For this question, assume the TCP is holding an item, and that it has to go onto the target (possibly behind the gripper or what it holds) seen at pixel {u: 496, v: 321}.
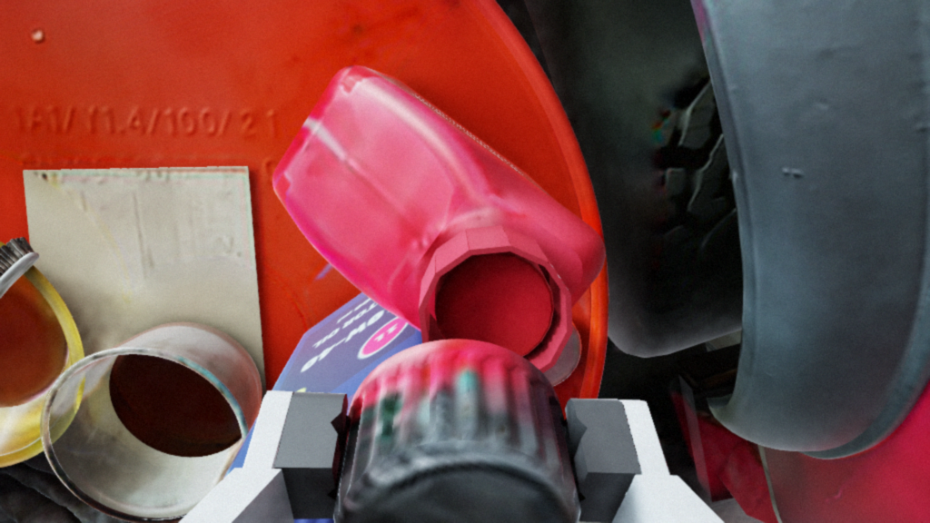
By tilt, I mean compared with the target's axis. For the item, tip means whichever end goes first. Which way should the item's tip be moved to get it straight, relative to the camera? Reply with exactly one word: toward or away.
away

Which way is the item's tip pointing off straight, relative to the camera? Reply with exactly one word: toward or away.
toward

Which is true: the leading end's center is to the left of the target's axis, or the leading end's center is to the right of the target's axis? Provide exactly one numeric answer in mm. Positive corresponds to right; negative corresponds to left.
-12.3

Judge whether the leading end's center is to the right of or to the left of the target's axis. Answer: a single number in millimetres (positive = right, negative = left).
-12.3

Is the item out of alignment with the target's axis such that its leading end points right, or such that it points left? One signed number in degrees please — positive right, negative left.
2

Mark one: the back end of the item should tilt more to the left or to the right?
right

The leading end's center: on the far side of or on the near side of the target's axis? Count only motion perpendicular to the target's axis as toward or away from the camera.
far side

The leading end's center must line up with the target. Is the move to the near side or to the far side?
near side
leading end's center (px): (455, 430)
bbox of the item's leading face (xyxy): [347, 339, 562, 507]
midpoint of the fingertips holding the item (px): (457, 408)
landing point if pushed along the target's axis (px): (452, 370)
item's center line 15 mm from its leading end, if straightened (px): (457, 475)
